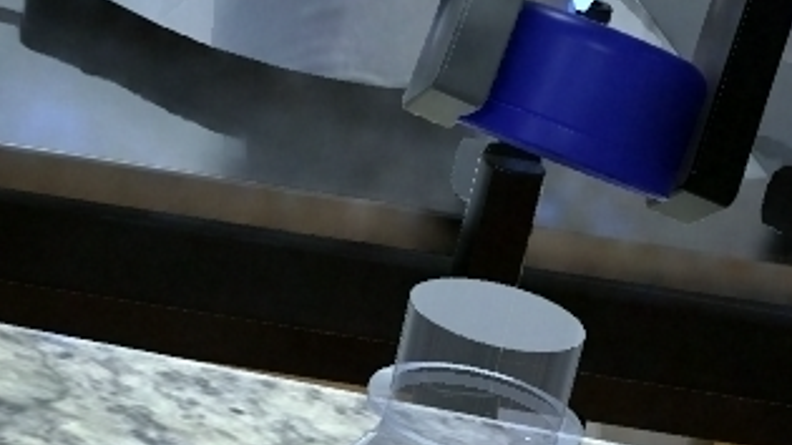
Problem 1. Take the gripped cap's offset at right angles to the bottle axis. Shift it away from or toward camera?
Away

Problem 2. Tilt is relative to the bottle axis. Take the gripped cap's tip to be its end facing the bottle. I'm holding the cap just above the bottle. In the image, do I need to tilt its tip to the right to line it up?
Yes

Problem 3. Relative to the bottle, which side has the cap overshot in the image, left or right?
Right

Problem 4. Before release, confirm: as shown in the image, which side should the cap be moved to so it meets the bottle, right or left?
Left

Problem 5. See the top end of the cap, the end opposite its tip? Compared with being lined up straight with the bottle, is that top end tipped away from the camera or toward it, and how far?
Away from the camera, 19 degrees.

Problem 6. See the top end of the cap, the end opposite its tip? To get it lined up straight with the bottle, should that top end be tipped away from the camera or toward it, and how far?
Toward the camera, 19 degrees.

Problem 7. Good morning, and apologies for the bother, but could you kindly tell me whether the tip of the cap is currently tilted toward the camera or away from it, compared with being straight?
Toward
